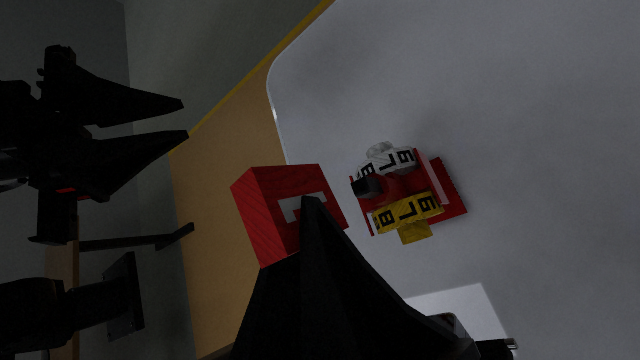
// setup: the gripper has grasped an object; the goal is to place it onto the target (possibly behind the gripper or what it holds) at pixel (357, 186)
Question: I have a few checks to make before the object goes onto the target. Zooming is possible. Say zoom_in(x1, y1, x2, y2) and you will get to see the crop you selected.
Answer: zoom_in(270, 140, 380, 250)
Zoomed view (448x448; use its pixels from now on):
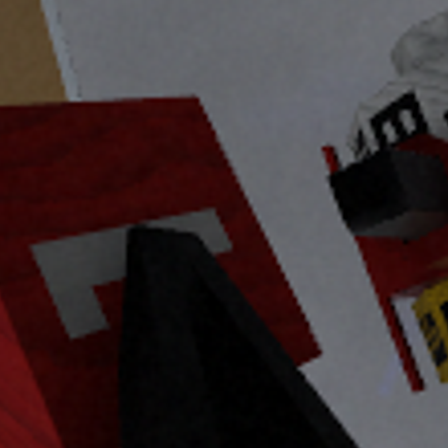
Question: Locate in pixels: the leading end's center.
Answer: (211, 249)
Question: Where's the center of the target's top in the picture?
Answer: (357, 188)
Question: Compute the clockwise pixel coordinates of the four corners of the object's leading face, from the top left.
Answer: (112, 158), (197, 94), (325, 354), (225, 402)
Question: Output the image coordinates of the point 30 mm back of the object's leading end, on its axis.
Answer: (63, 287)
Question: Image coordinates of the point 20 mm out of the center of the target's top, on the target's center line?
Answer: (298, 180)
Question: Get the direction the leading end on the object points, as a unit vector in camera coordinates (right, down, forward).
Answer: [0.60, -0.08, 0.80]
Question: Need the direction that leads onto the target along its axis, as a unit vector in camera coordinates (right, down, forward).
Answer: [0.57, 0.08, 0.81]
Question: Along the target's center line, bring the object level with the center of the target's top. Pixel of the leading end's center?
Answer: (330, 252)
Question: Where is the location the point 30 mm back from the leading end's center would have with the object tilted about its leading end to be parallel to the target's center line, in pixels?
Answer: (67, 246)
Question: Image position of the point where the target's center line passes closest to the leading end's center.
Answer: (242, 173)
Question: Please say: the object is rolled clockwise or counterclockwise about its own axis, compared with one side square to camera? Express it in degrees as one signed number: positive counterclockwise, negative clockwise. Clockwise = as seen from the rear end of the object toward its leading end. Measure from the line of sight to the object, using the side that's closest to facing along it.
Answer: 13.8
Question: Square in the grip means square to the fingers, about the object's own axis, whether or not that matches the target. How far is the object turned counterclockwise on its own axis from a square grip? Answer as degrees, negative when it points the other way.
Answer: -0.1
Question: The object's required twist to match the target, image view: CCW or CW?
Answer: CW
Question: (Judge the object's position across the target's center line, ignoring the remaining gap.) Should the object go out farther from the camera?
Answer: No
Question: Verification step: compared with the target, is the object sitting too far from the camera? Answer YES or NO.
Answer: YES
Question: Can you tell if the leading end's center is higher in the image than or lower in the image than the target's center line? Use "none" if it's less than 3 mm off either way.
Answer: Lower
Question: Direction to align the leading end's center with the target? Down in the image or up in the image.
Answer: Up
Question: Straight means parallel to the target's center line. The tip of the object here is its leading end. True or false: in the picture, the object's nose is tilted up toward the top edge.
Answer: True
